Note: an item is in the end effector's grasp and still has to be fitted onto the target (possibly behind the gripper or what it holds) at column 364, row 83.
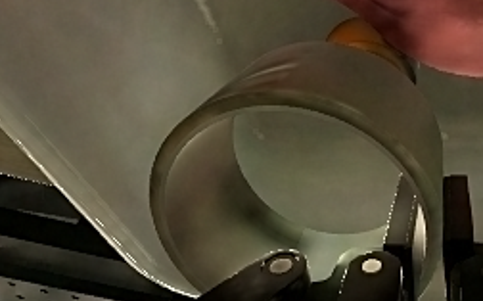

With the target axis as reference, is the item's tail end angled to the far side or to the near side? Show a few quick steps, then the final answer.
Leading end at [330, 153]
30 mm back along its center line: [309, 201]
If it were straight, that would be at [310, 219]
The difference has a component of 14.2 px to the near side
At about 1.83 px/mm, that's 14.2 / 1.83 = 7.8 mm
Its tail end leans asin(7.8 / 30) = 15° that way, so its leading end points to the far side
Answer: near side
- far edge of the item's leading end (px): [305, 237]
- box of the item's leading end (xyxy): [220, 40, 443, 243]
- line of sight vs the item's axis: 33 degrees
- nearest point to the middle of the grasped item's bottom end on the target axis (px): [344, 157]
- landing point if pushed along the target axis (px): [353, 80]
